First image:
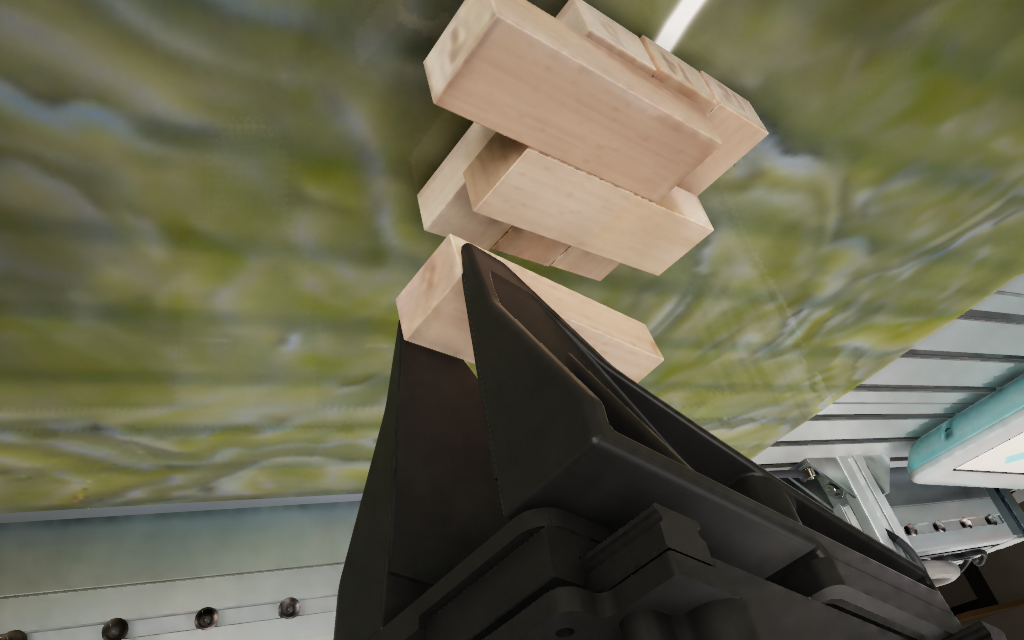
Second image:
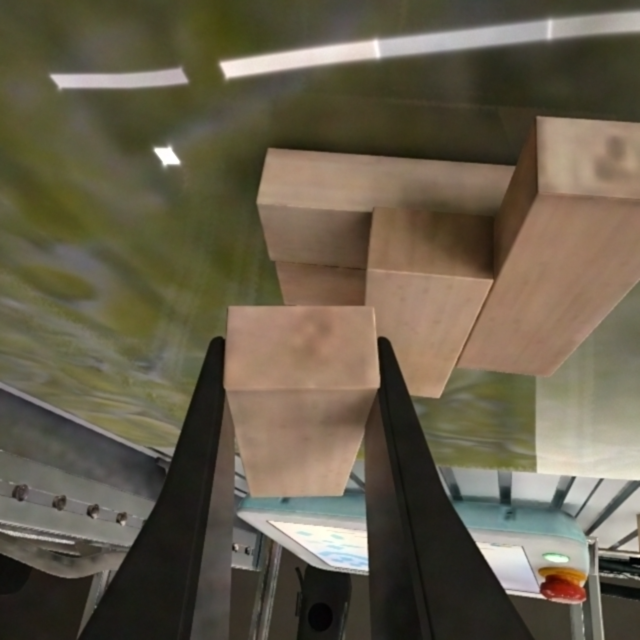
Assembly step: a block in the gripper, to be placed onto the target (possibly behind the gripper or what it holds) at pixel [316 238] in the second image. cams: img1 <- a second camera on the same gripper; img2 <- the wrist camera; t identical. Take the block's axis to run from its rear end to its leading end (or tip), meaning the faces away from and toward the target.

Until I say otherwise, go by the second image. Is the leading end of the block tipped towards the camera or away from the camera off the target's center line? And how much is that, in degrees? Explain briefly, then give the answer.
Leading end at [298, 390]
10 mm back along its center line: [298, 434]
If it were straight, that would be at [291, 435]
The difference has a component of 0.9 px towards the camera
At about 1.08 px/mm, that's 0.9 / 1.08 = 0.8 mm
Its rear end leans asin(0.8 / 10) = 5° that way, so its leading end points away from the camera
Final answer: away, 5°
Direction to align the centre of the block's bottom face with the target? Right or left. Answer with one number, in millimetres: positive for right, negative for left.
-1.0
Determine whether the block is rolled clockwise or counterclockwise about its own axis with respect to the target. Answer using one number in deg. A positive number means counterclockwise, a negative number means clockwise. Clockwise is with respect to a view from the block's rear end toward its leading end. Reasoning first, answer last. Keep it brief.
Across its leading end, its midline runs from [242, 391] to [352, 390]
Matched to the target, that would run from [242, 392] to [353, 388]
So it's rolled about 4° clockwise
Final answer: -4
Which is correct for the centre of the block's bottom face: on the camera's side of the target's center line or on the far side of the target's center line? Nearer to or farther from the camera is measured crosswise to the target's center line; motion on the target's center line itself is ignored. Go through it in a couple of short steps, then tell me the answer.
The second image: leading end at [298, 390], target at [316, 238]
The first image: leading end at [531, 312], target at [479, 215]
Let g be the gap along the axis, d the offset away from the second image's camera, and s the offset to the right in the second image
s ≈ 1.0 mm
In the second image it looks 33.1 mm out along the axis: 0.85 g + 0.52 d = 33.1
In the first image it looks 6.8 mm across the axis (right is positive): 0.61 d + 0.79 s = 6.8
Solving: g = 32.9 mm, d = 9.9 mm
Final answer: far side
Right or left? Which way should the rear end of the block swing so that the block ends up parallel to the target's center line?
left
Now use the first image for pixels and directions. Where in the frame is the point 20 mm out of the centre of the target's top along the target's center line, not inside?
[493, 268]
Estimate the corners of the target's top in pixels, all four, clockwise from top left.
[469, 173], [537, 200], [488, 252], [422, 231]
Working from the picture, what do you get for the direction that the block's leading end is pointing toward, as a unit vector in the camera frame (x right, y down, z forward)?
[-0.26, -0.70, 0.66]
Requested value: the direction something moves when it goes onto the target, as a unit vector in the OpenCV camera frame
[-0.22, -0.81, 0.54]
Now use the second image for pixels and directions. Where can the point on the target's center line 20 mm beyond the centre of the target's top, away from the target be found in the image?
[304, 318]
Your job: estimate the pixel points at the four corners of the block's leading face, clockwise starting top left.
[226, 304], [374, 304], [340, 441], [251, 442]
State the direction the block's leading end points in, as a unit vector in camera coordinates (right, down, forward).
[-0.03, -0.88, 0.48]
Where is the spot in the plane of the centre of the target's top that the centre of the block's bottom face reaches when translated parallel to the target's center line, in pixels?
[317, 260]
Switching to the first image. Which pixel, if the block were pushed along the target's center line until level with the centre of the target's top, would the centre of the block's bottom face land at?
[505, 225]
